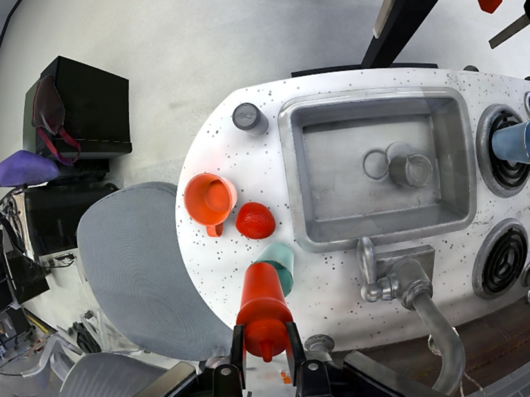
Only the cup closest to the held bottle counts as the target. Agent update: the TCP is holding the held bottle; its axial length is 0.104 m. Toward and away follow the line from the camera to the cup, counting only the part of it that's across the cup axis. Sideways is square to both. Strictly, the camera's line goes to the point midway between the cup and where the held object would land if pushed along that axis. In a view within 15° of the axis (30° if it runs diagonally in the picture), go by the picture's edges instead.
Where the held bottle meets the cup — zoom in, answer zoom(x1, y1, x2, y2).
zoom(200, 220, 360, 380)
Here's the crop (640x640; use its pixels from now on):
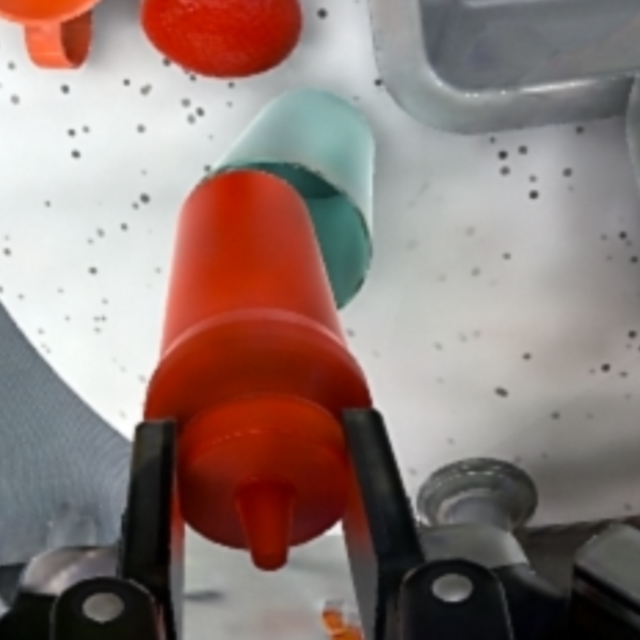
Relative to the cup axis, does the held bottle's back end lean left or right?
right
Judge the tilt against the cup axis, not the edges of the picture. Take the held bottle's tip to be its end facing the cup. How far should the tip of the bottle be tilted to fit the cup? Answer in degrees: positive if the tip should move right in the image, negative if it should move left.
+13°
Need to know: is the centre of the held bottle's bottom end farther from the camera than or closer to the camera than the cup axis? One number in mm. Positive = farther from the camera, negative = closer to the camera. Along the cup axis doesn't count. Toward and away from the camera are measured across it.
-7.2
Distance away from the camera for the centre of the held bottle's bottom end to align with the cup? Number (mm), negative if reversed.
7.2
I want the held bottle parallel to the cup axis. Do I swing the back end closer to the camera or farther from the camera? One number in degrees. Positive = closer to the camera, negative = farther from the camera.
-5
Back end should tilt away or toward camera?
away
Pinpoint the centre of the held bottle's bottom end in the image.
[243, 227]
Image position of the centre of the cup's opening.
[272, 247]
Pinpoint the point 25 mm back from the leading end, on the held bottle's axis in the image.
[247, 281]
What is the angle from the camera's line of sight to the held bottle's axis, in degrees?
27
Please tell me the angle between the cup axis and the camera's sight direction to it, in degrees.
31
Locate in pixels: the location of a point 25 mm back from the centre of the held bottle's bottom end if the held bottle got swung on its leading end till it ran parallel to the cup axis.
[218, 281]
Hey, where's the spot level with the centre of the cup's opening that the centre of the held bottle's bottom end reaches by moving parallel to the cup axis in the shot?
[251, 211]
